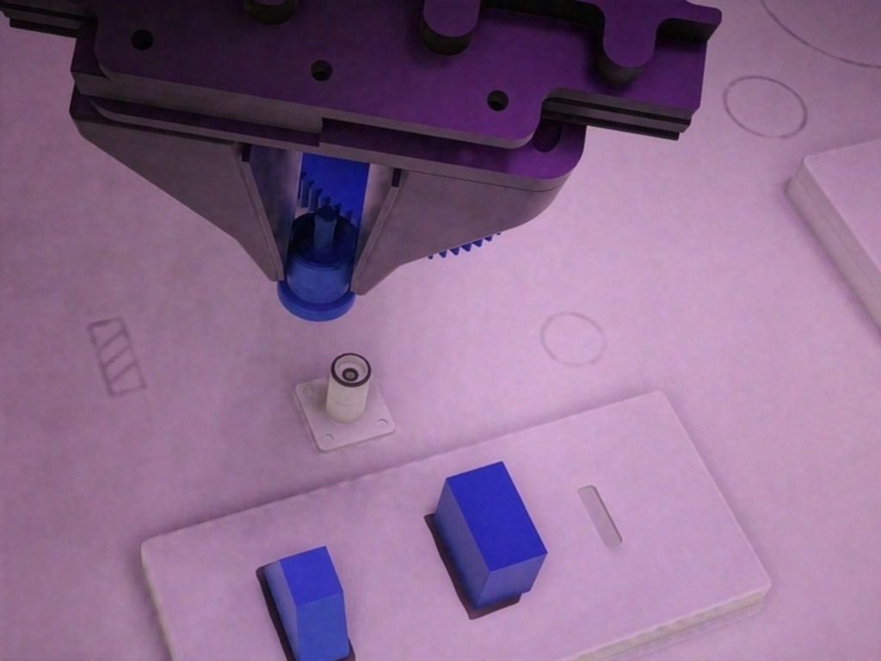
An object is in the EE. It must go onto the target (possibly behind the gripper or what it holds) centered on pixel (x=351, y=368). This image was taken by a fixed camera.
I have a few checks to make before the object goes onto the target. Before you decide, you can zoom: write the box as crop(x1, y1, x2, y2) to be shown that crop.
crop(180, 210, 510, 540)
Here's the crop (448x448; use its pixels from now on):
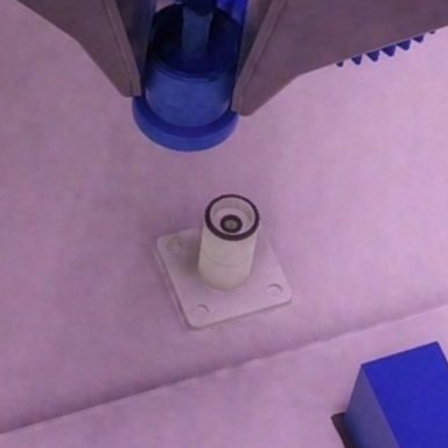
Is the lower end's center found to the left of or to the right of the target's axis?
Left
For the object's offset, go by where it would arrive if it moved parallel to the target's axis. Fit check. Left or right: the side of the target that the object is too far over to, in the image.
Left
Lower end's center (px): (186, 110)
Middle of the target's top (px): (232, 215)
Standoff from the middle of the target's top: 33.4 mm
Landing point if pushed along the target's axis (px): (171, 243)
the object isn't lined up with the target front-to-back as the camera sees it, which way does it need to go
back, away from the camera
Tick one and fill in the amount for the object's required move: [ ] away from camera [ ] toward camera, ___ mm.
Away from camera, 6.5 mm
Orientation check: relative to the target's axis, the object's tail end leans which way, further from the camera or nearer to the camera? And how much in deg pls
0°
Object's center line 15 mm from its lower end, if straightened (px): (193, 40)
